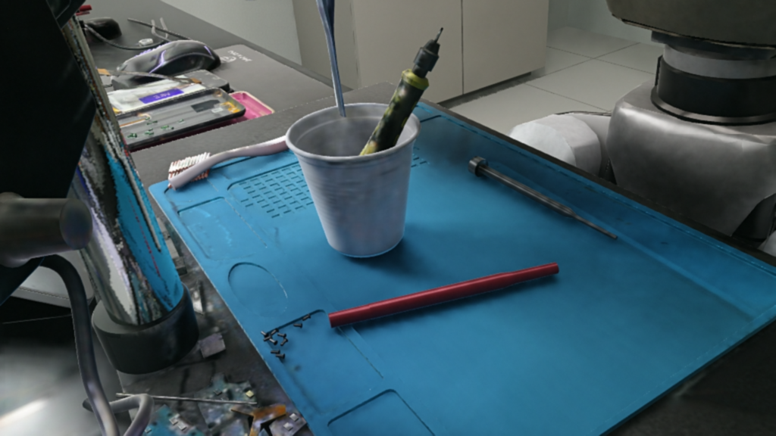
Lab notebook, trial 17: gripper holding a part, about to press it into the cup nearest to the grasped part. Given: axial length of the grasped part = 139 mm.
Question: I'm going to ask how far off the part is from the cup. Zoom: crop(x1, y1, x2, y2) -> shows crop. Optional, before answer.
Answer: crop(200, 0, 450, 250)
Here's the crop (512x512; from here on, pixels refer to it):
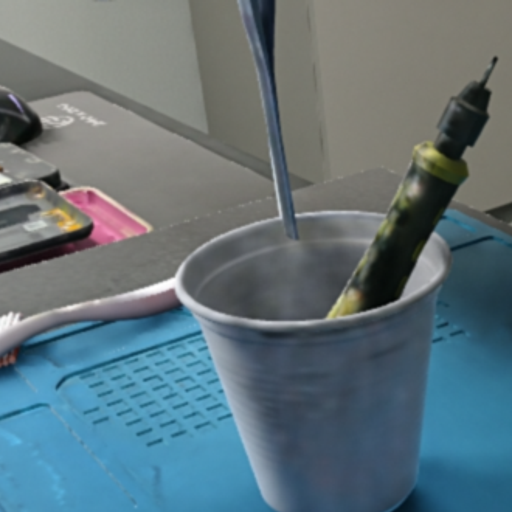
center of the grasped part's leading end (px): (290, 236)
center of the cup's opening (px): (313, 262)
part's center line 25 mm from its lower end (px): (274, 131)
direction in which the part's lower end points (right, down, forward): [0.11, 0.88, 0.47]
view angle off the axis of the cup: 67°
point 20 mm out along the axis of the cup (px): (304, 186)
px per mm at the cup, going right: 4.0
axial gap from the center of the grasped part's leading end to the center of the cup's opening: 12 mm
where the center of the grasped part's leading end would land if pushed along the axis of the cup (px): (296, 283)
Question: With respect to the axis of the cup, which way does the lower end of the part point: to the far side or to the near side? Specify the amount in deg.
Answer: near side, 4°
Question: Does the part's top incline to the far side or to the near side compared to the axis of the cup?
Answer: far side
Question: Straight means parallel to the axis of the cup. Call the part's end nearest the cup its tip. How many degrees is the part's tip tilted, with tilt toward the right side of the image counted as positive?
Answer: 2°
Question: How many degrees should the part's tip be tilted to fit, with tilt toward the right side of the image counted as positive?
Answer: -2°
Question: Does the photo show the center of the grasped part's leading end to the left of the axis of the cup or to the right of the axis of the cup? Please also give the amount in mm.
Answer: left, 5 mm
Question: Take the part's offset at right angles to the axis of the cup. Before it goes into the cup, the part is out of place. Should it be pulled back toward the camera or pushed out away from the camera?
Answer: Pushed out
